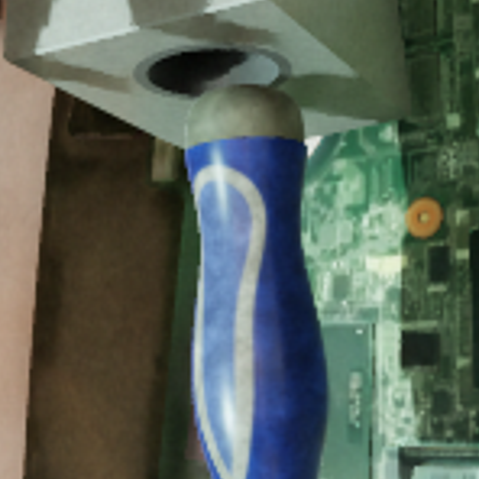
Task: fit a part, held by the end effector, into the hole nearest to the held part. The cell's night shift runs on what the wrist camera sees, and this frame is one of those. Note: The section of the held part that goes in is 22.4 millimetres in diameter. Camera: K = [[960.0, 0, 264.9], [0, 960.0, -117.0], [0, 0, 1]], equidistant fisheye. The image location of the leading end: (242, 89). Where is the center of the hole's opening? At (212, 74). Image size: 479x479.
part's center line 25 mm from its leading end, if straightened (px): (249, 215)

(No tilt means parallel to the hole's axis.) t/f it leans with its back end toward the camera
false

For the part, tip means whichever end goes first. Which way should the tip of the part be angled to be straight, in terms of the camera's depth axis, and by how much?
Away from the camera, 4.2°
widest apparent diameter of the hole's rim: 132 px
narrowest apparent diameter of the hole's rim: 48 px
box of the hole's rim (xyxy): [146, 48, 278, 96]
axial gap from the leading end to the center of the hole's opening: 2.5 mm
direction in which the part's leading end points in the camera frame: [-0.06, -0.88, 0.47]
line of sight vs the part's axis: 74.1°
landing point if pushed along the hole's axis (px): (242, 77)

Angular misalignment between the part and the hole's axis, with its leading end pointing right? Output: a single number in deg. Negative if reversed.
-0.5
